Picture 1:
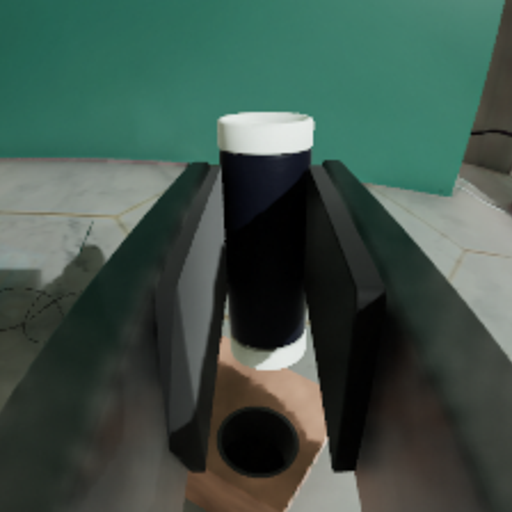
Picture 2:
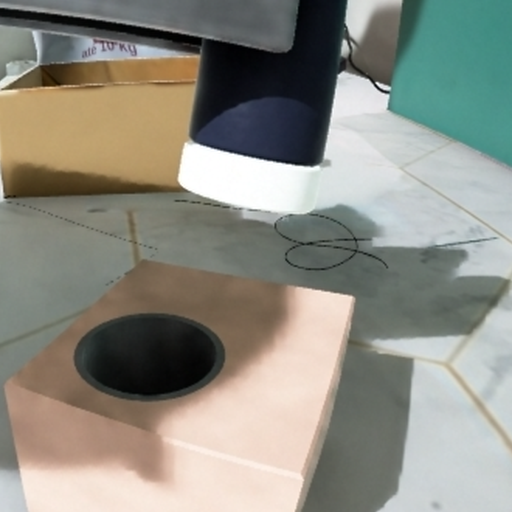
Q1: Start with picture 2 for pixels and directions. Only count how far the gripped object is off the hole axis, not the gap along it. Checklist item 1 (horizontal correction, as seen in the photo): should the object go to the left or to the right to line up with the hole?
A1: Left
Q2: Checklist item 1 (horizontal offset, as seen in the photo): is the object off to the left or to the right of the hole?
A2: Right
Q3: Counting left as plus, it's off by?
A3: -13.7 mm
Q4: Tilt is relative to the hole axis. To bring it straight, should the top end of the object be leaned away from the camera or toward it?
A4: Lean it 9 degrees toward the camera.
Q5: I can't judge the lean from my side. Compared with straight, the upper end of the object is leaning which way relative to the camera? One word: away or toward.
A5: away
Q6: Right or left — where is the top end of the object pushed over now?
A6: It is pushed over to the right.
